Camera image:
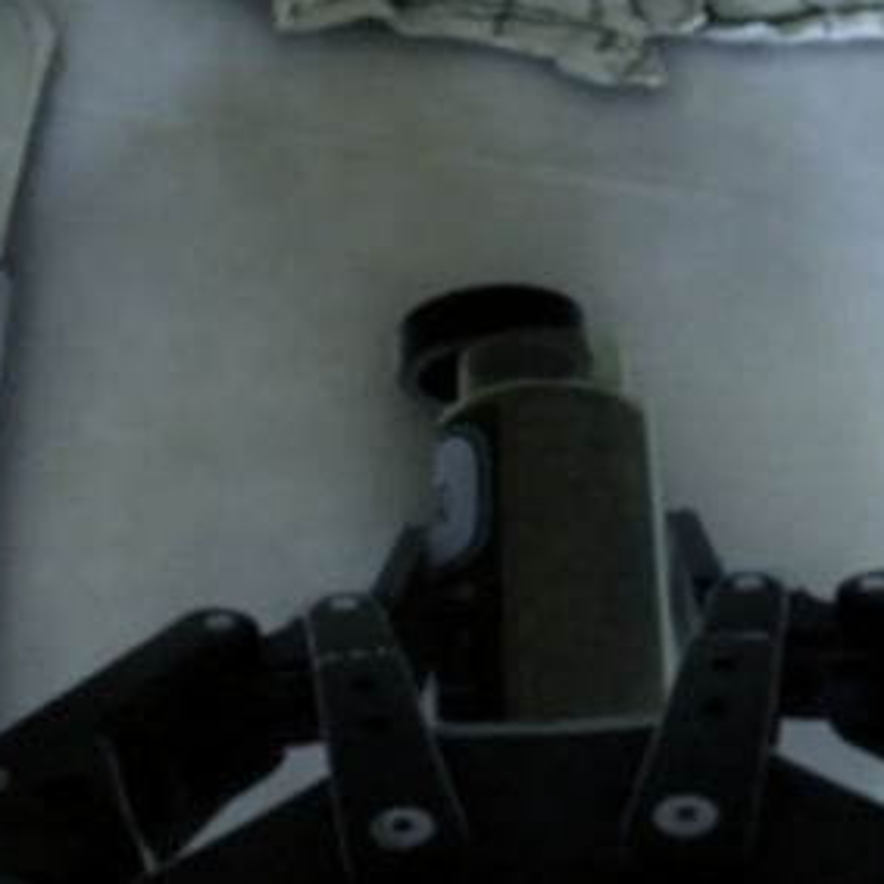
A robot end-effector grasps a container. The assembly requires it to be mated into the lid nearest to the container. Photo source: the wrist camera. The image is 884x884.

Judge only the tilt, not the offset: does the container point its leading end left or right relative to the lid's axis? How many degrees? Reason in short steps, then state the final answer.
Leading end at (543, 361)
50 mm back along its center line: (550, 600)
If it were straight, that would be at (576, 598)
The difference has a component of 25.7 px left
At about 5.3 px/mm, that's 25.7 / 5.3 = 4.8 mm
Its back end leans asin(4.8 / 50) = 6° that way, so its leading end points right
Final answer: 6° right
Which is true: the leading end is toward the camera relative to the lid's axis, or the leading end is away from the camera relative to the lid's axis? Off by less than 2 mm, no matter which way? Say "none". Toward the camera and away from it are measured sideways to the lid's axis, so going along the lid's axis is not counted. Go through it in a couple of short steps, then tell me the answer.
Leading end at (543, 361), lid at (496, 377)
Gap along the axis ≈ 2.4 mm
Pushed straight in, it lands at (541, 351)
Its miss has a component of 20.2 px toward the camera
Scale that way ≈ 1.85 px/mm
Offset = 20.2 / 1.85 = 10.9 mm
Final answer: toward
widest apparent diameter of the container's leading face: 164 px
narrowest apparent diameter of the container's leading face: 66 px
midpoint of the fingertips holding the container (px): (549, 560)
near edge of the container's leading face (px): (541, 326)
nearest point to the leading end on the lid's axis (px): (497, 387)
